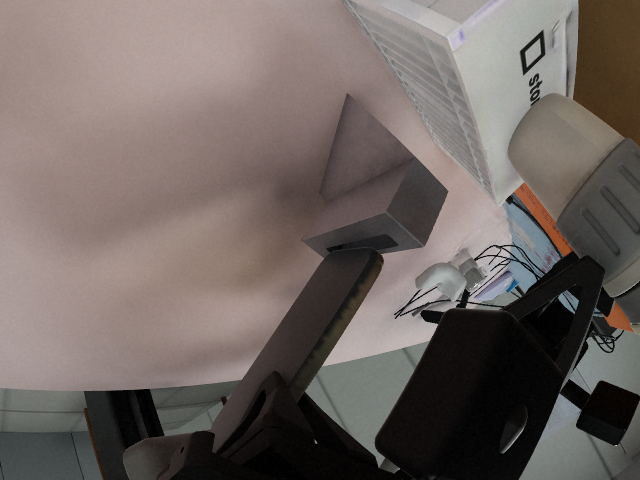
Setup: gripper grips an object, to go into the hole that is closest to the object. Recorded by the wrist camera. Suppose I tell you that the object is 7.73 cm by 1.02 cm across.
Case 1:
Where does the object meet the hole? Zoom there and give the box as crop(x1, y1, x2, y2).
crop(190, 150, 440, 400)
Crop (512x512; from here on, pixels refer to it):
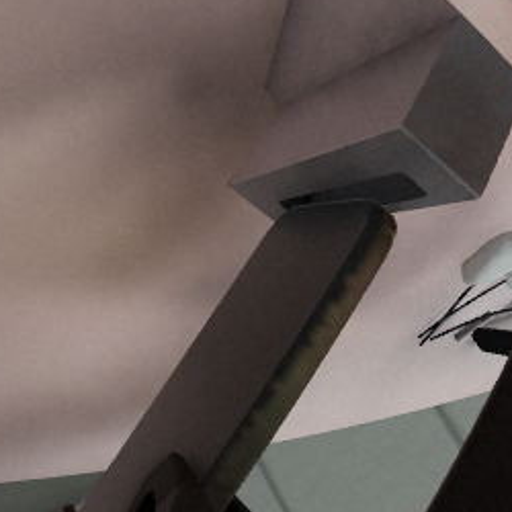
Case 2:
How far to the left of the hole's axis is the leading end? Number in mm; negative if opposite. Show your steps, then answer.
Leading end at (339, 208), hole at (342, 199)
Gap along the axis ≈ 3.1 mm
Pushed straight in, it lands at (343, 200)
Its miss has a component of 1.4 px to the right
Scale that way ≈ 3.07 px/mm
Offset = 1.4 / 3.07 = 0.5 mm
Answer: -0.5
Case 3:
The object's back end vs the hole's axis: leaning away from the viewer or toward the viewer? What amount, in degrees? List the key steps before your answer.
If it were straight, the object would be seen about 68° from end-on
It's seen about 73° from end-on
Its back end leans 73 - 68 = 5° away from the viewer, so its leading end points toward the viewer
Answer: Away, 5 degrees
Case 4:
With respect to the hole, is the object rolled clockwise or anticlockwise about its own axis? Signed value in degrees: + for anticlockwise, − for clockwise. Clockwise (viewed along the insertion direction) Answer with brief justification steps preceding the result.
Across its leading end, its midline runs from (328, 199) to (350, 217)
Matched to the hole, that would run from (328, 199) to (349, 217)
So it's rolled about 2° anticlockwise
Answer: 2
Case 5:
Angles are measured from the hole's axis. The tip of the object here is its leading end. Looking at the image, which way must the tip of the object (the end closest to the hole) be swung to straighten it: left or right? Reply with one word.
left
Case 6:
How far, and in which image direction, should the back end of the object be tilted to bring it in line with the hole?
2° to the right
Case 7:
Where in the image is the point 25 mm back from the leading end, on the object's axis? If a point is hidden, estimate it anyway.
(298, 272)
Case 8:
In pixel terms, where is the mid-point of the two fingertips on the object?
(181, 476)
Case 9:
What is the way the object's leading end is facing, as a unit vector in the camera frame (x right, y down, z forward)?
[0.54, -0.80, 0.27]
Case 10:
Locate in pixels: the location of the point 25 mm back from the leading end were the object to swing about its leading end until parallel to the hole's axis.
(302, 273)
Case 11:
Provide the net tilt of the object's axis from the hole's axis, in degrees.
5 degrees
